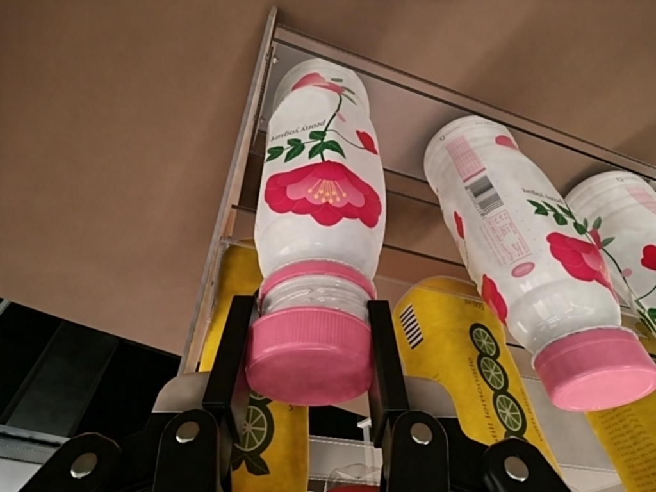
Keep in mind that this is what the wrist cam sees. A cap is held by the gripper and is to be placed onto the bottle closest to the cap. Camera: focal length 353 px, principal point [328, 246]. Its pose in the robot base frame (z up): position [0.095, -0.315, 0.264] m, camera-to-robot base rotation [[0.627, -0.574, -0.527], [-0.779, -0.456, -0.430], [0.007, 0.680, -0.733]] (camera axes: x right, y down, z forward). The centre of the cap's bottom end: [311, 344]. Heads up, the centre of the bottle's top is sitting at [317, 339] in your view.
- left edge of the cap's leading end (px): [246, 343]
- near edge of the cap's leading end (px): [311, 305]
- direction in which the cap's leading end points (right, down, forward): [0.00, -0.70, 0.72]
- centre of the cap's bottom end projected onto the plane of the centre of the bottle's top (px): [311, 338]
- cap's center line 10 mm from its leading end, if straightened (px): [310, 374]
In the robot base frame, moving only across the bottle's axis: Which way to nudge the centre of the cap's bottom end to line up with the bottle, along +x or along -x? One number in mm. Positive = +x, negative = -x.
0.6
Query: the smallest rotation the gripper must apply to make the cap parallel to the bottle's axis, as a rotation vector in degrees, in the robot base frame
[0, 1, 0]
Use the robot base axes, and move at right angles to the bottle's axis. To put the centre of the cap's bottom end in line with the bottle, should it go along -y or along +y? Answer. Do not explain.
-y
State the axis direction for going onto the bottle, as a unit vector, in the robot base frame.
[0.00, 0.00, -1.00]
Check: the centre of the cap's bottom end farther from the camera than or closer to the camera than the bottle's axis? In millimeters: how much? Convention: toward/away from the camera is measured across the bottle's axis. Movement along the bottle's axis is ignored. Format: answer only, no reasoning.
0.6 mm closer
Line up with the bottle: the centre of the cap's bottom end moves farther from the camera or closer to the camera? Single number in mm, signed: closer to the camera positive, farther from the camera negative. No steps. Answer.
-0.6
